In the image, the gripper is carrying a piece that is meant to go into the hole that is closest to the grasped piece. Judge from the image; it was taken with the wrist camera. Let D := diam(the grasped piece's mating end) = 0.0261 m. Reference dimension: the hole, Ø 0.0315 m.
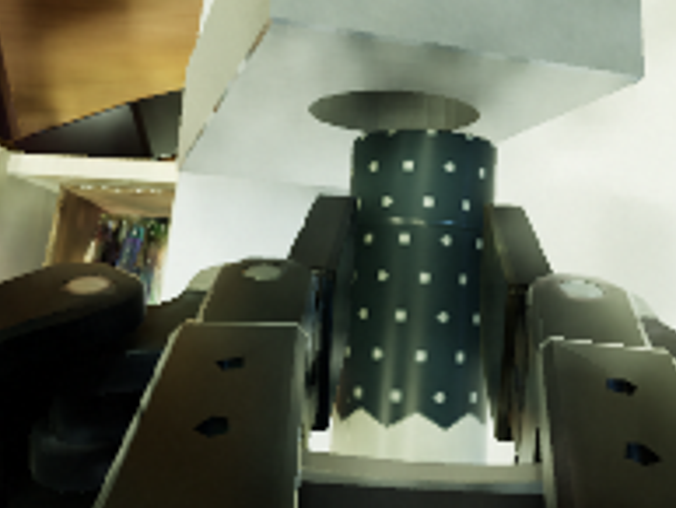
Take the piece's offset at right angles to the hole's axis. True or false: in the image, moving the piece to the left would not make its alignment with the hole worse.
True

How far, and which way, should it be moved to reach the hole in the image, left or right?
5.8 mm left

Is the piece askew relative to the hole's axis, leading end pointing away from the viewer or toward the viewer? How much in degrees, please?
toward, 1°

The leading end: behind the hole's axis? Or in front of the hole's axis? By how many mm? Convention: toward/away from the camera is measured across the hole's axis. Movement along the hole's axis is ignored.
Hard to tell from this view: probably between 12.0 mm in front and 1.0 mm in front. A closer look or another angle would help.
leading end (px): (424, 144)
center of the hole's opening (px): (394, 114)
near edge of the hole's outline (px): (393, 89)
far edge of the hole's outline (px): (395, 134)
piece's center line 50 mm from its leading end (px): (413, 441)
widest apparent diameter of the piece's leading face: 145 px
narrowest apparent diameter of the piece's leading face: 30 px
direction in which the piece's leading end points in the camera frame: [0.04, -0.97, 0.24]
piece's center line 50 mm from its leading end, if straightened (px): (417, 442)
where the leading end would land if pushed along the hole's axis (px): (425, 111)
